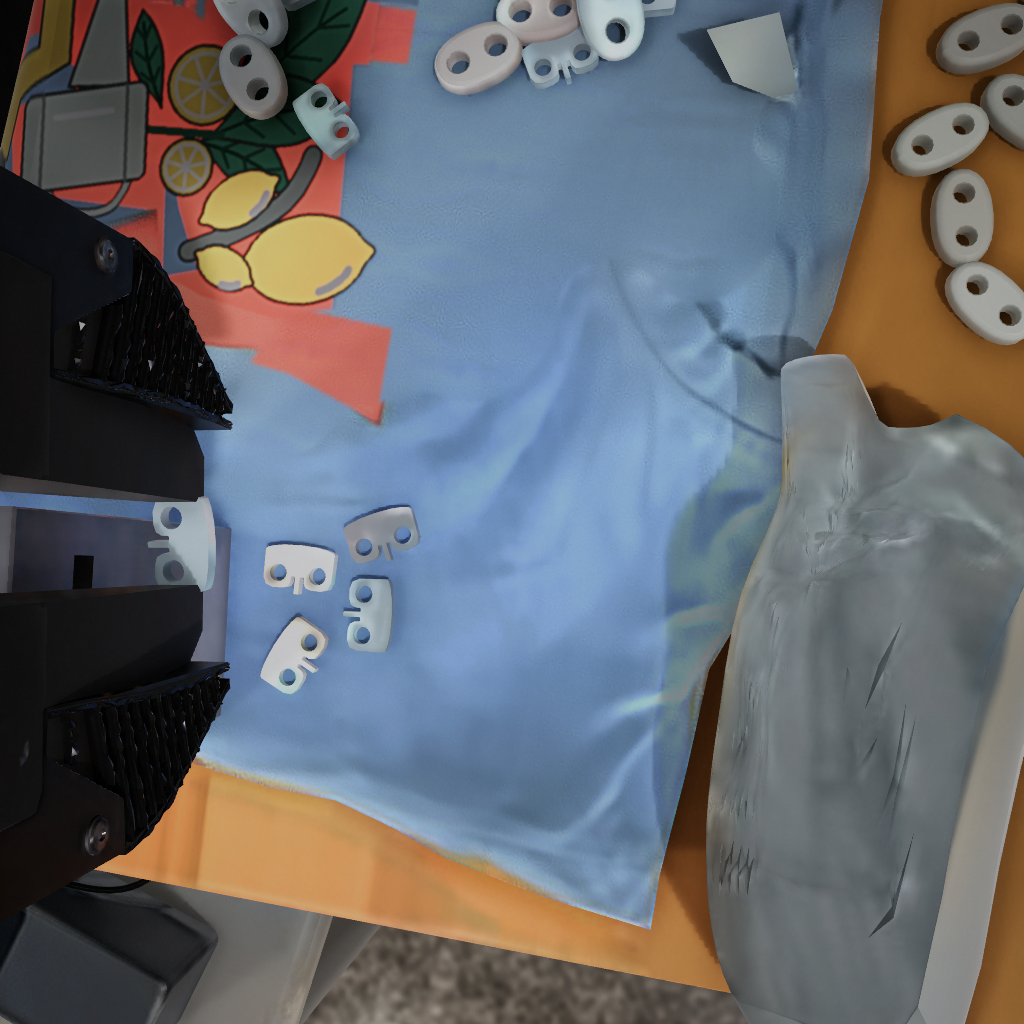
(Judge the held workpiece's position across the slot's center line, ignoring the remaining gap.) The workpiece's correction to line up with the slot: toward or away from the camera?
Toward

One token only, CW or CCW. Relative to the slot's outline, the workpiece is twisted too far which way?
CCW

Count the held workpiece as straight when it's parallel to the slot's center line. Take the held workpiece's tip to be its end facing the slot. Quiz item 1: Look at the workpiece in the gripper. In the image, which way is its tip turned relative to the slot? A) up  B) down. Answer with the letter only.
B

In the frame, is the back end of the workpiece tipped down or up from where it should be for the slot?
up

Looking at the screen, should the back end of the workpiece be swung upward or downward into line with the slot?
downward

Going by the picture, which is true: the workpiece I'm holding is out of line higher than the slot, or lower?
higher

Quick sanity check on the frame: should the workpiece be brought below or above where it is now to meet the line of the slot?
Below

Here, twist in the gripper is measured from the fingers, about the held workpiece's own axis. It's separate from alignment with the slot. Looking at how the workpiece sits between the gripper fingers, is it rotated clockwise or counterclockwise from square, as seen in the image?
Counterclockwise

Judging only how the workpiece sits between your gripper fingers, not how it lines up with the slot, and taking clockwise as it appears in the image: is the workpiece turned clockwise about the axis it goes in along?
No

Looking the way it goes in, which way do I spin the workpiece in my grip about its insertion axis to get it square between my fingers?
Clockwise
